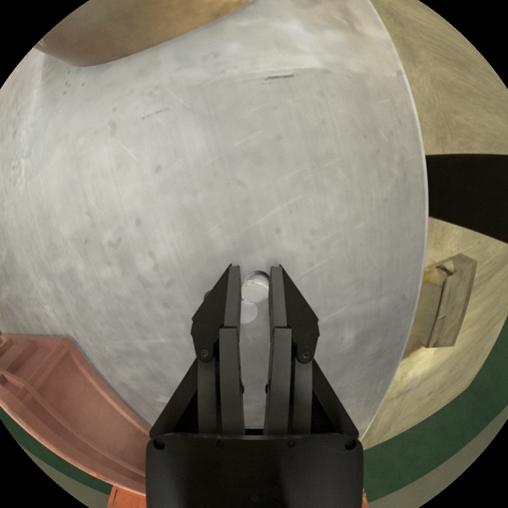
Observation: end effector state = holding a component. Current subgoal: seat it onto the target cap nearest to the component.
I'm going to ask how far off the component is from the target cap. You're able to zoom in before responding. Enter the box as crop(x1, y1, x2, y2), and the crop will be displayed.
crop(210, 240, 310, 340)
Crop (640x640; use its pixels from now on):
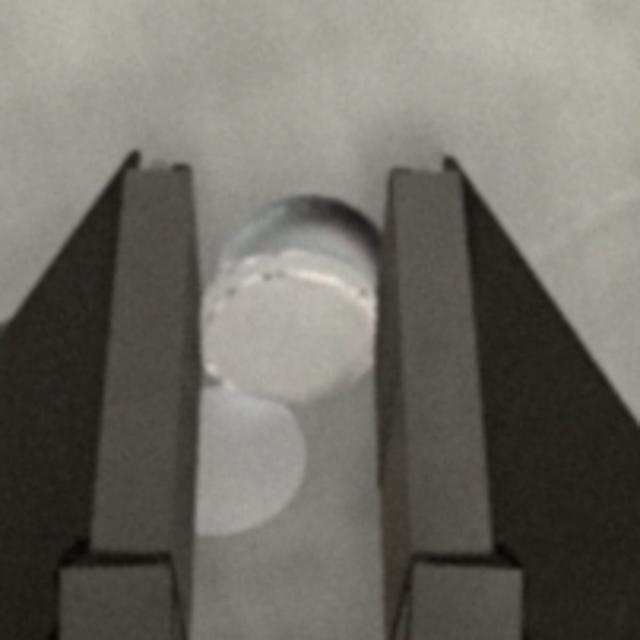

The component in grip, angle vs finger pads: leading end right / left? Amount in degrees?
Can't tell exactly from this view: somewhere between 11° left and 17° right. A closer look or another angle would help.

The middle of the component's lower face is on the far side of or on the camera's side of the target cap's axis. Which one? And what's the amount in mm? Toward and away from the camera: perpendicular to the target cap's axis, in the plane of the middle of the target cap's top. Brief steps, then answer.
Leading end at [288, 323], target cap at [307, 288]
Gap along the axis ≈ 4.2 mm
Pushed straight on, it lands at [287, 305]
Its miss has a component of 14.4 px away from the camera
Scale that way ≈ 8.35 px/mm
Offset = 14.4 / 8.35 = 1.7 mm
=> far side, 1.7 mm

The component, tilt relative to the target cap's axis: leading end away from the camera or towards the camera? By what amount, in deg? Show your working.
If it were straight, the component would be seen about 29° from end-on
It's seen about 41° from end-on
Its back end leans 41 - 29 = 12° away from the camera, so its leading end points towards the camera
=> towards, 12°

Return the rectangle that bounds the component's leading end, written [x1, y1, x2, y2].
[195, 250, 381, 391]

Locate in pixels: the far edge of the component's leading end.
[296, 390]

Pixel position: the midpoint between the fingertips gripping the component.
[290, 264]

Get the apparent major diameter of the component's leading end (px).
186 px

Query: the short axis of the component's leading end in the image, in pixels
140 px

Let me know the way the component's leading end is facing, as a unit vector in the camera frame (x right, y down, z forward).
[-0.04, -0.51, 0.86]

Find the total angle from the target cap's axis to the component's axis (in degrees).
12°
